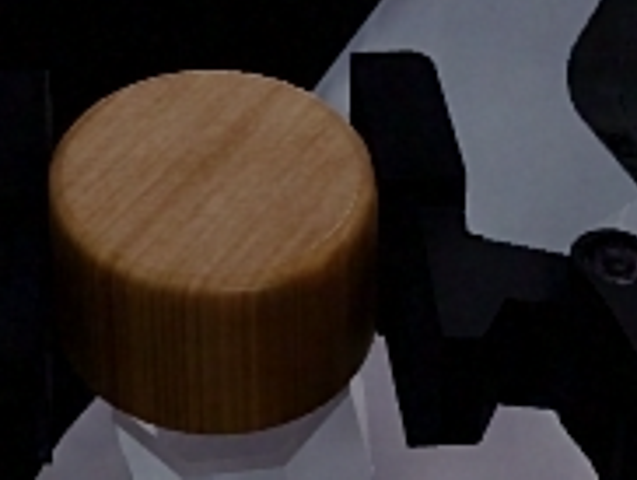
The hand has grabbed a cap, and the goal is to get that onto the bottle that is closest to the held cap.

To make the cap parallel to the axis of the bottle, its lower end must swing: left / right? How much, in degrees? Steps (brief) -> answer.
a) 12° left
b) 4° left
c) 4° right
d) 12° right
Lower end at [214, 308]
10 mm back along its center line: [212, 225]
If it were straight, that would be at [192, 239]
The difference has a component of 22.6 px right
At about 11.06 px/mm, that's 22.6 / 11.06 = 2.0 mm
Its rear end leans asin(2.0 / 10) = 12° that way, so its lower end points left
So: d
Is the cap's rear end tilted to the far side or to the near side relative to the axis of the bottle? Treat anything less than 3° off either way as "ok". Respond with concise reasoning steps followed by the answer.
If it were straight, the cap would be seen about 38° from end-on
It's seen about 45° from end-on
Its rear end leans 45 - 38 = 7° to the far side, so its lower end points to the near side
So: far side
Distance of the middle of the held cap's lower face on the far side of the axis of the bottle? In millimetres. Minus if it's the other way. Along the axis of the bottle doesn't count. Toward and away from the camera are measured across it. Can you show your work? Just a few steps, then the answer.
Lower end at [214, 308], bottle at [228, 361]
Gap along the axis ≈ 8.3 mm
Pushed straight on, it lands at [231, 362]
Its miss has a component of 2.5 px to the near side
Scale that way ≈ 9.09 px/mm
Offset = 2.5 / 9.09 = 0.3 mm
So: -0.3
